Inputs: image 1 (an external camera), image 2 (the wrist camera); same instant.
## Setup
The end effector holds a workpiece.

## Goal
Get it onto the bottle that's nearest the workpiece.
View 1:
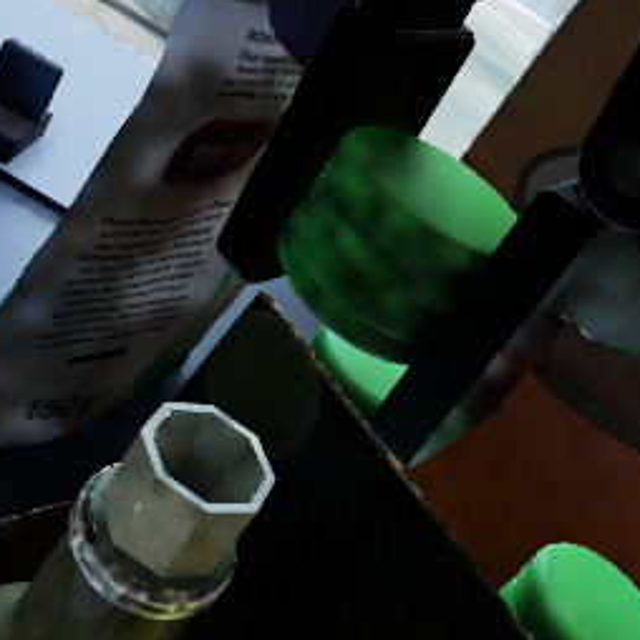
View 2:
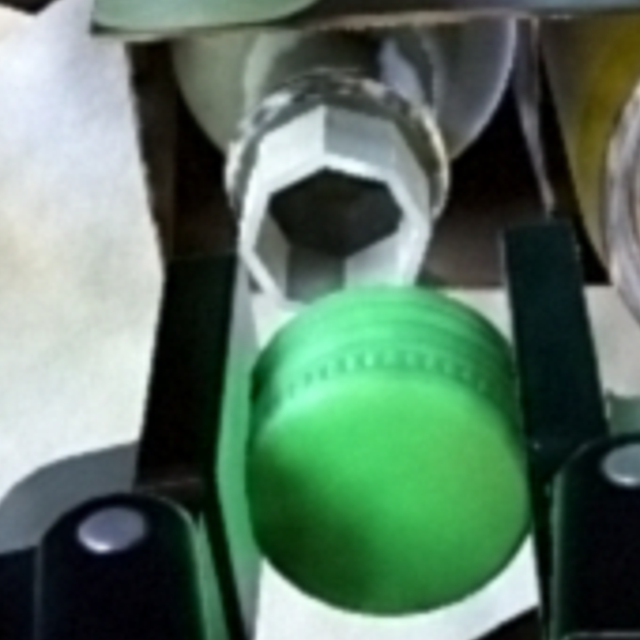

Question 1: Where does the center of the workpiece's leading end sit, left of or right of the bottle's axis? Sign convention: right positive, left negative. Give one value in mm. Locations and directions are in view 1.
4.7
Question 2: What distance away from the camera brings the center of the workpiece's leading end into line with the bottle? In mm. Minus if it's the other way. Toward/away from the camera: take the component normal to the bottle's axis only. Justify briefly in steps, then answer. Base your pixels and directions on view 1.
View 1: leading end at (365, 298), bottle at (211, 455)
View 2: leading end at (387, 401), bottle at (334, 239)
Let g be the gap along the axis, d the offset away from view 1's camera, and s the offset to the right in view 1
s ≈ 4.7 mm
In view 1 it looks 25.5 mm out along the axis: 0.77 g + 0.63 d - 0.01 s = 25.5
In view 2 it looks 14.6 mm out along the axis: 0.43 g - 0.78 d - 0.46 s = 14.6
Solving: g = 35.0 mm, d = -2.2 mm
So: 2.2
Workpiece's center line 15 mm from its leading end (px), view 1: (433, 202)
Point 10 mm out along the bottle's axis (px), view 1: (244, 406)
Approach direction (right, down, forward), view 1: [-0.51, 0.74, 0.44]
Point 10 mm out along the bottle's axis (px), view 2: (333, 280)
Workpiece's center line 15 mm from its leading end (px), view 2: (390, 491)
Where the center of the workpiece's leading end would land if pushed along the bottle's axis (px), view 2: (384, 238)
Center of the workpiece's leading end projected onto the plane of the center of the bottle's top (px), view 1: (232, 484)
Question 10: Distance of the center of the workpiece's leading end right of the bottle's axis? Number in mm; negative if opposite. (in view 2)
5.3
